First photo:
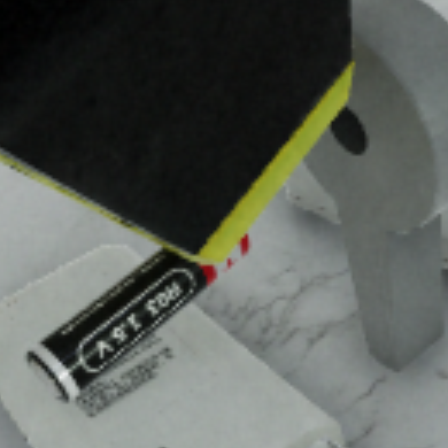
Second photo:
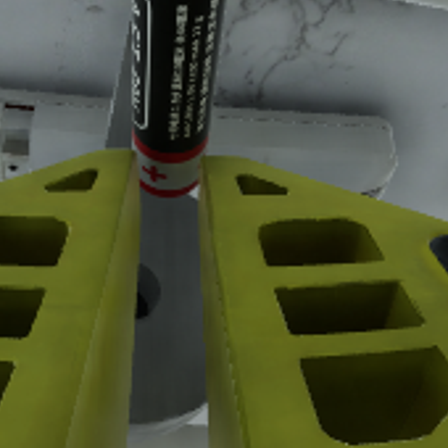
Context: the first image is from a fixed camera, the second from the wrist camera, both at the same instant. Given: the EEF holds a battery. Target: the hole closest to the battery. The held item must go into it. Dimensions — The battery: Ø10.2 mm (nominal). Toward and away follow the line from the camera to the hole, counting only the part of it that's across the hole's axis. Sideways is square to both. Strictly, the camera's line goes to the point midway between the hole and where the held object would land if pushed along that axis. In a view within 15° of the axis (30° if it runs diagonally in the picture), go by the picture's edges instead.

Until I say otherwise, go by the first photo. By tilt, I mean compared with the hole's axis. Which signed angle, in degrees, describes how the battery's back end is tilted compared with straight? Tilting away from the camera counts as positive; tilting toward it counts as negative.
-8°

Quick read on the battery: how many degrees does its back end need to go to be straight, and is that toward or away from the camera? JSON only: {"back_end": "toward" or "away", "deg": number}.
{"back_end": "away", "deg": 8}

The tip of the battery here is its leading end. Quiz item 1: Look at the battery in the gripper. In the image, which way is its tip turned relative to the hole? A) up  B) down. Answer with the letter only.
A

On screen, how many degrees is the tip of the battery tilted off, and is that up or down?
6°, up

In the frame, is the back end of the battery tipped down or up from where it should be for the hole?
down

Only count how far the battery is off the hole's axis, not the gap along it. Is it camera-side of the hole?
No.

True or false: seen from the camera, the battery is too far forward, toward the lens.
False

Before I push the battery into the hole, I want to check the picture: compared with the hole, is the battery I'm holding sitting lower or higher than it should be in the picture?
lower

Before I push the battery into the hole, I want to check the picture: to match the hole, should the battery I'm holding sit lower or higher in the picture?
higher

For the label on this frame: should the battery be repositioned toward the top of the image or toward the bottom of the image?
Top
